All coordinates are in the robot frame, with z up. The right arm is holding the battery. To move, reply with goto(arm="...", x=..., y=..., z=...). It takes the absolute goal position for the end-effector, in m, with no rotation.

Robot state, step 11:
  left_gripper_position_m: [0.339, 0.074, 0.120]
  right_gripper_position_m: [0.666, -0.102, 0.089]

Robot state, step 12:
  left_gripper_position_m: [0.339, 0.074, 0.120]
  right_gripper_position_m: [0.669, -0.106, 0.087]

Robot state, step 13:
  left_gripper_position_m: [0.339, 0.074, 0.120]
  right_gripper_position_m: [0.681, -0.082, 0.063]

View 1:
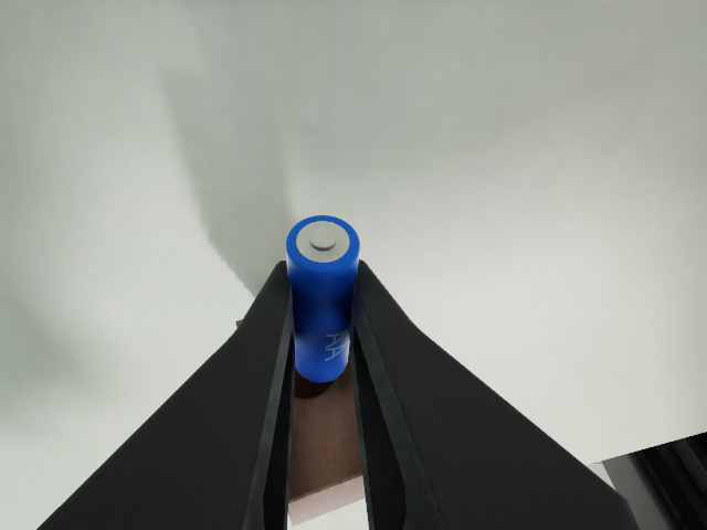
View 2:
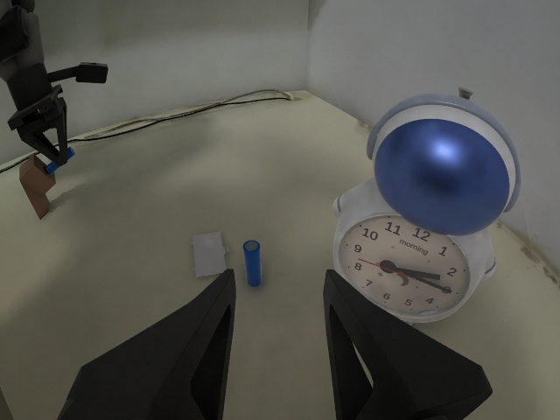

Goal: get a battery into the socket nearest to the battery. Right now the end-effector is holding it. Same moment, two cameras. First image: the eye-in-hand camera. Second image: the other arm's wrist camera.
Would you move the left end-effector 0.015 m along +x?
goto(arm="left", x=0.354, y=0.074, z=0.120)
